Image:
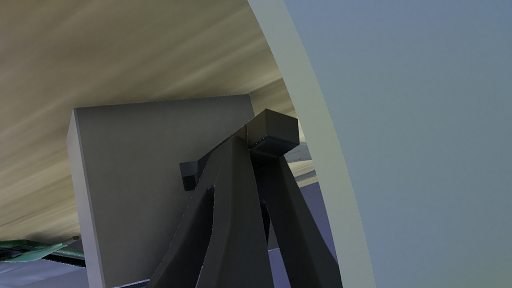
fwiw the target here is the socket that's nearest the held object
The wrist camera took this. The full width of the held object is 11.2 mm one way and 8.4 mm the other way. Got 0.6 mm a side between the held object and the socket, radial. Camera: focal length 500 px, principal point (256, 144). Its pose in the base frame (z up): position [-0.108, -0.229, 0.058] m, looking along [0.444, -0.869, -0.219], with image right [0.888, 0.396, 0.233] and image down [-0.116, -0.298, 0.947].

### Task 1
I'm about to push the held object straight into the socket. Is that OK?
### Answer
No. Tilt the held object's back end 11° left and 8° toward the bottom of the picture, pivoting on its leading end. Twist it 17° counterclockwise, as seen from its back end. Move the held object 3 mm left and 1 mm toward the top of the picture. Then guide it straight in.
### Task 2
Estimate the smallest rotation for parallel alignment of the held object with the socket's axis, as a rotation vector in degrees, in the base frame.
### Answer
[4, 0, 13]
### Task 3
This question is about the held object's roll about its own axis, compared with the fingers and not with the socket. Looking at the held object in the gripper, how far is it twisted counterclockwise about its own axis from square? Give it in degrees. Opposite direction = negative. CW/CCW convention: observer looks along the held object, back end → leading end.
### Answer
6
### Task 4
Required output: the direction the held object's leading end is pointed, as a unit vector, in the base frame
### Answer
[-0.22, -0.97, 0.08]
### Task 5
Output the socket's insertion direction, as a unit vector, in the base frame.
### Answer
[0.00, -1.00, 0.00]
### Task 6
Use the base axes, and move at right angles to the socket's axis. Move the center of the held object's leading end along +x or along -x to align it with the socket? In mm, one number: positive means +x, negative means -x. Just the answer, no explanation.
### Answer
-2
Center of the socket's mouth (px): (199, 174)
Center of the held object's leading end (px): (211, 175)
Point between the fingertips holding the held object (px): (246, 151)
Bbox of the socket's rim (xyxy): [178, 158, 220, 191]
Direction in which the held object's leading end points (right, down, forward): [-0.56, 0.39, 0.73]
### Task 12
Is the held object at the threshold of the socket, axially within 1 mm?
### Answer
No
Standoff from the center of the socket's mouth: 4 mm
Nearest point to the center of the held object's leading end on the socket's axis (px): (203, 171)
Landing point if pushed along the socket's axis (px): (207, 178)
